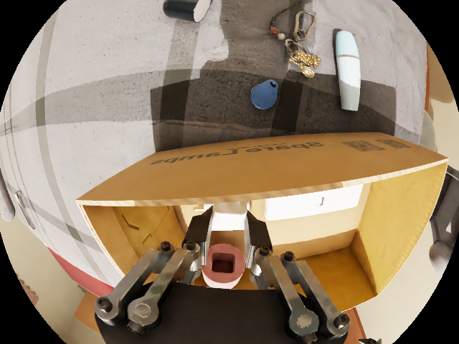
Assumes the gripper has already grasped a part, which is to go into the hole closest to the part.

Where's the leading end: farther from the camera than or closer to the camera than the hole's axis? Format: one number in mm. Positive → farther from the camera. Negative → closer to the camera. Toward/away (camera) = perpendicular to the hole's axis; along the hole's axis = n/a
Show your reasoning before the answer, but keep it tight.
Leading end at [228, 217], hole at [223, 262]
Gap along the axis ≈ 70.0 mm
Pushed straight in, it lands at [224, 248]
Its miss has a component of 14.1 px farther from the camera
Scale that way ≈ 0.72 px/mm
Offset = 14.1 / 0.72 = 19.6 mm
Answer: 19.6
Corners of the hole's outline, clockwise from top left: [212, 251], [235, 253], [234, 273], [210, 271]
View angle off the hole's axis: 20 deg
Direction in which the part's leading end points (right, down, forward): [-0.05, 0.70, 0.72]
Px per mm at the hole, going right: 0.8
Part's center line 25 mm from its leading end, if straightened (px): [231, 199]
